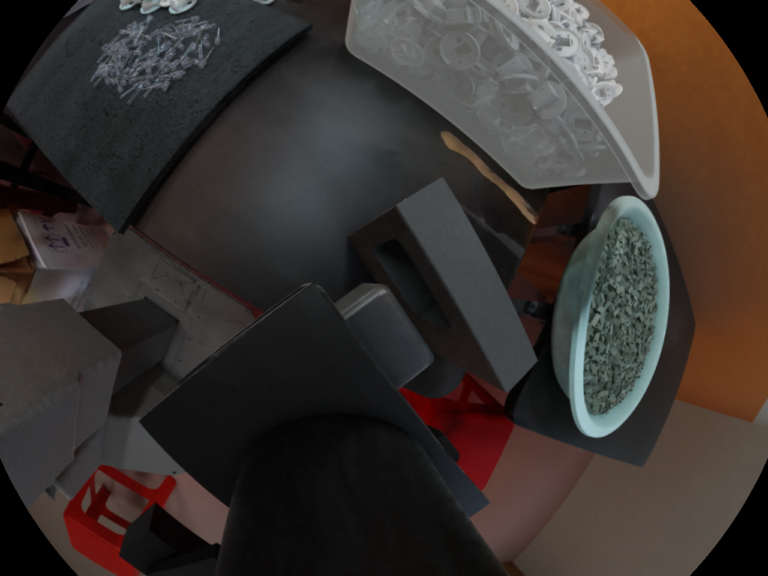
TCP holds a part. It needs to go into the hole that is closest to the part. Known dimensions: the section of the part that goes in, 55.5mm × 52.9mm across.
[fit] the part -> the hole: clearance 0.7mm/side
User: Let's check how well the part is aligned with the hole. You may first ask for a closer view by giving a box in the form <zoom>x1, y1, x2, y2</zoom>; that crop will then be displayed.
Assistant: <zoom>340, 210, 540, 410</zoom>
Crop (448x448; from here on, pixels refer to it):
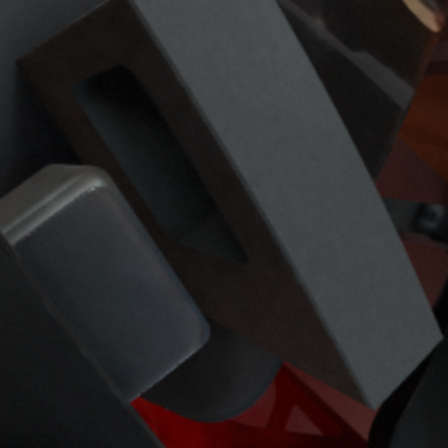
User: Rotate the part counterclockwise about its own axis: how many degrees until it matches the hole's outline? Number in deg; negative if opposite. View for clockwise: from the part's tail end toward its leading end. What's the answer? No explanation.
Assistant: -0.6
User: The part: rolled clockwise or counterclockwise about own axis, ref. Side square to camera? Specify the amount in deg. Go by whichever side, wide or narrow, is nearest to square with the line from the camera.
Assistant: 18.9 deg clockwise
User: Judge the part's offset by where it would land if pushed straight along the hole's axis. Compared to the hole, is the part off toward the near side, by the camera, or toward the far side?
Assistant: Toward the far side, 11.0 mm.
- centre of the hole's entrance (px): x=153, y=168
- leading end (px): x=131, y=241
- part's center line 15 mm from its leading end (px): x=87, y=276
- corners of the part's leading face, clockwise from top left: x=53, y=157, x=104, y=163, x=224, y=339, x=150, y=295
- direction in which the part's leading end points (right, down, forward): [0.78, -0.59, 0.21]
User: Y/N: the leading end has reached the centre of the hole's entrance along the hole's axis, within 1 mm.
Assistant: no
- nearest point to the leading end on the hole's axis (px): x=110, y=200
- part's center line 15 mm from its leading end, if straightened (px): x=86, y=276
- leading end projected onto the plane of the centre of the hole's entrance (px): x=171, y=210
